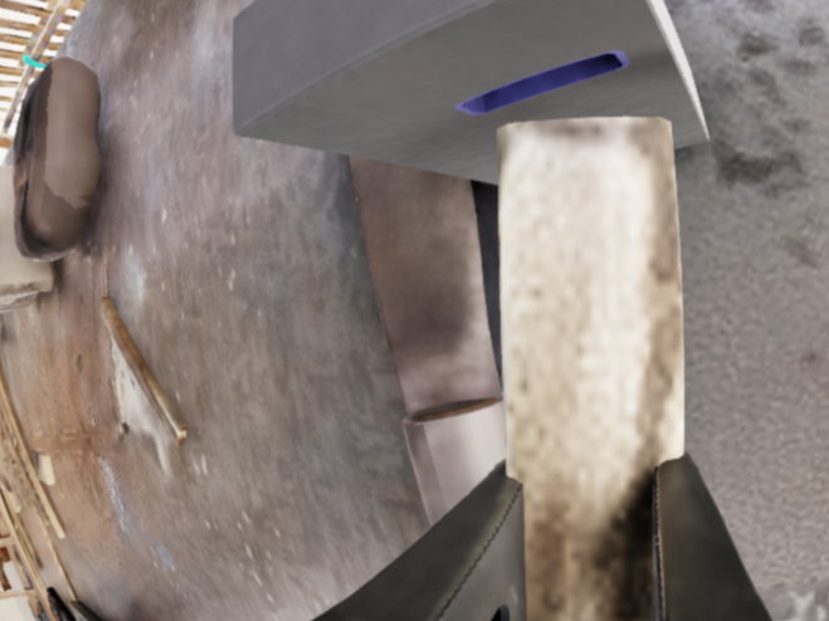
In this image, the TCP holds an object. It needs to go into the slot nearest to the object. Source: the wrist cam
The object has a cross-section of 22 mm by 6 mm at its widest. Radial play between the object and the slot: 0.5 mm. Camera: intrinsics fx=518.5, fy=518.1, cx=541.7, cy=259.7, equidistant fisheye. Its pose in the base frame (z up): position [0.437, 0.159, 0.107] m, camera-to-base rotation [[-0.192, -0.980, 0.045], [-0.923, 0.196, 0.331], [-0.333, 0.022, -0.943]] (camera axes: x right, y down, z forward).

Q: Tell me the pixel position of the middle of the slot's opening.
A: (539, 84)
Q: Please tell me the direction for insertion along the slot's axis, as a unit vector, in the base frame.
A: [1.00, 0.00, 0.00]
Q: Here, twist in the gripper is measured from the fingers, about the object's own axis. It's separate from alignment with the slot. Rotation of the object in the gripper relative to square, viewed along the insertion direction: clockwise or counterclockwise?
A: Clockwise
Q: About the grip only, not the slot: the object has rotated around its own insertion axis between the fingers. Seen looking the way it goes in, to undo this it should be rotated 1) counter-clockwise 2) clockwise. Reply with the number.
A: 1
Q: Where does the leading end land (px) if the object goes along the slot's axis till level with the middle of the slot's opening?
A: (571, 70)
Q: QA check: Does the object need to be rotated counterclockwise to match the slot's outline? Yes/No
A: Yes
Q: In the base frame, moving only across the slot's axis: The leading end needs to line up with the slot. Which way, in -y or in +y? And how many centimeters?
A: +y, 0.51 cm
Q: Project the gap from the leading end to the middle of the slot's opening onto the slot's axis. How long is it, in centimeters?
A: 0.80 cm
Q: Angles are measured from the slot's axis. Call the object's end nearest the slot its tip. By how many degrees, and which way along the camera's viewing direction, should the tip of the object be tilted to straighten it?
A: 3.1° toward the camera
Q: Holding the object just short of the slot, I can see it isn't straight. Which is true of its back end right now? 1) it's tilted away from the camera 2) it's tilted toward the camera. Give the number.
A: 2
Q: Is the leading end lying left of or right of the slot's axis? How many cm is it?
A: Right, 0.46 cm
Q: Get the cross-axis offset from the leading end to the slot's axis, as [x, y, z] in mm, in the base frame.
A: [0.0, 5.1, -1.4]
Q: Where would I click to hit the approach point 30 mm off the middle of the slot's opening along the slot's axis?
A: (583, 299)
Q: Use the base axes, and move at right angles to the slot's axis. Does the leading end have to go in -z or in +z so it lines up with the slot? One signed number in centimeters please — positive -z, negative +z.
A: +0.14
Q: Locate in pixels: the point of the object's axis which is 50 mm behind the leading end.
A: (595, 512)
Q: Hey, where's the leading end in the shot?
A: (584, 125)
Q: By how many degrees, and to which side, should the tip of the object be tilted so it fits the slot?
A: 9.2° to the left
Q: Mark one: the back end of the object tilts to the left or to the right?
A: left
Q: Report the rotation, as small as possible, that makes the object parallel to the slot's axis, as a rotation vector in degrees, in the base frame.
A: [0, -5, 8]
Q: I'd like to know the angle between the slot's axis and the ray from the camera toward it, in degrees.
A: 68.2 degrees
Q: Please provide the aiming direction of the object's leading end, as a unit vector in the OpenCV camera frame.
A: [-0.03, -1.00, 0.08]
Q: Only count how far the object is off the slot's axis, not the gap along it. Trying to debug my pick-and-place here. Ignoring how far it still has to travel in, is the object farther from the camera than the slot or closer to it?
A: Closer
